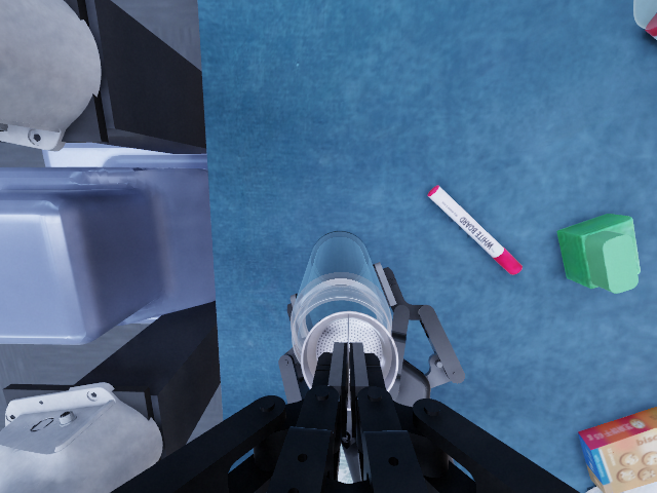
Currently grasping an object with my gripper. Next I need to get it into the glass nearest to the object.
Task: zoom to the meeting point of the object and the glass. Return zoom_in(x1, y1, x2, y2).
zoom_in(250, 270, 440, 460)
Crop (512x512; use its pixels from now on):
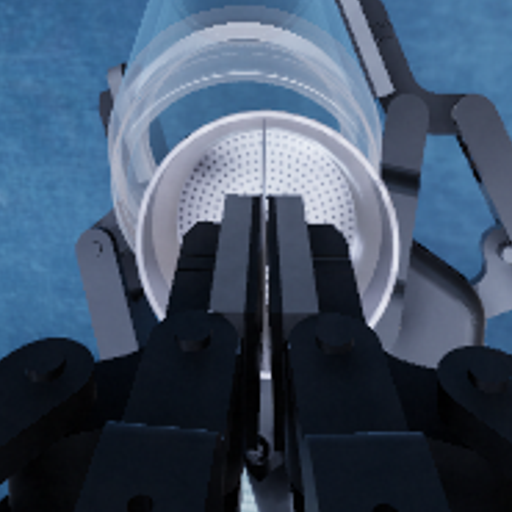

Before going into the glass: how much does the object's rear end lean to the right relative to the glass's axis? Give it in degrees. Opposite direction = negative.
-1

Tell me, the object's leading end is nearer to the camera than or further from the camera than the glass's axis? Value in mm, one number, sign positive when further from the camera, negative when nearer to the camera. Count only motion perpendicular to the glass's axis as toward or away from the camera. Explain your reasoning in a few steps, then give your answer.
Leading end at (265, 220), glass at (245, 194)
Gap along the axis ≈ 13.8 mm
Pushed straight in, it lands at (263, 185)
Its miss has a component of 8.2 px nearer to the camera
Scale that way ≈ 3.94 px/mm
Offset = 8.2 / 3.94 = 2.1 mm
Answer: -2.1

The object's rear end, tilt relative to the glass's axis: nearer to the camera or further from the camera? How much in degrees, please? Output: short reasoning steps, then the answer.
Leading end at (265, 220)
30 mm back along its center line: (267, 274)
If it were straight, that would be at (272, 320)
The difference has a component of 41.7 px nearer to the camera
At about 5.0 px/mm, that's 41.7 / 5.0 = 8.3 mm
Its rear end leans asin(8.3 / 30) = 16° that way, so its leading end points further from the camera
Answer: Nearer, 16°
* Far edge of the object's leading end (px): (269, 322)
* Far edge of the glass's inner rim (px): (250, 299)
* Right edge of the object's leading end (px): (365, 217)
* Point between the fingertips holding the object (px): (264, 262)
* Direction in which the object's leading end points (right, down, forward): [0.06, 0.05, 1.00]
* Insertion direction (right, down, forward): [0.03, -0.23, 0.97]
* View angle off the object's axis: 17°
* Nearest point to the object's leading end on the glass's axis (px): (245, 229)
